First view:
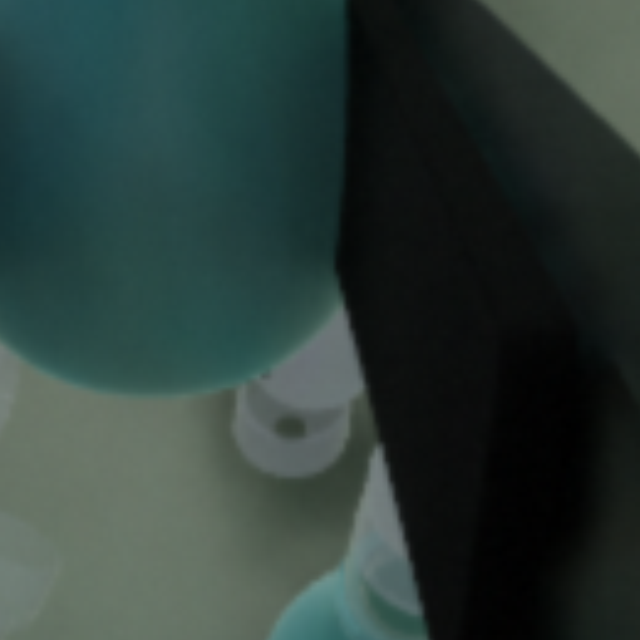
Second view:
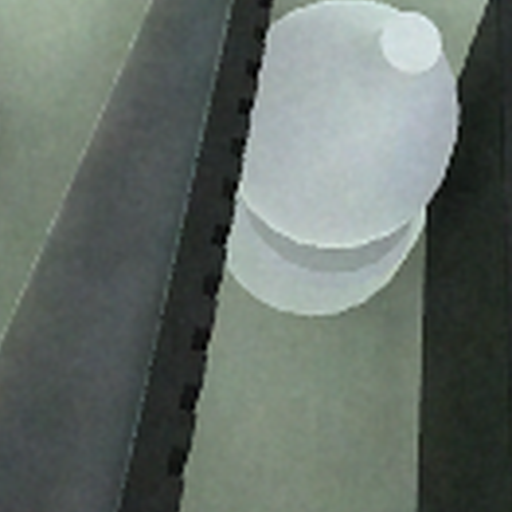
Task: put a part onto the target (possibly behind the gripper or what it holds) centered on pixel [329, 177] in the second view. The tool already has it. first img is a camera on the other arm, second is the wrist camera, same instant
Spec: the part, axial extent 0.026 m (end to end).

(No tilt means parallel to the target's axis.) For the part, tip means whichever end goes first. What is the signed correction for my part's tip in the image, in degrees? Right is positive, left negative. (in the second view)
3°
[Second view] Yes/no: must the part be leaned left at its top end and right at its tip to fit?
yes
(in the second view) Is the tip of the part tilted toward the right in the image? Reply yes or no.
no
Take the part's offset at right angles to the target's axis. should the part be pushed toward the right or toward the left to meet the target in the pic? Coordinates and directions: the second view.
toward the right
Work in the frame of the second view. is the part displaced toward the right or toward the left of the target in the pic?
toward the left
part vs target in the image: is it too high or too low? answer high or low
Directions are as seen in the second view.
high
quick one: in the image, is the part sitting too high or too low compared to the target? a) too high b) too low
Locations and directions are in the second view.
a
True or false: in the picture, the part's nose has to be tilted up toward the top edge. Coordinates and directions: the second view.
False
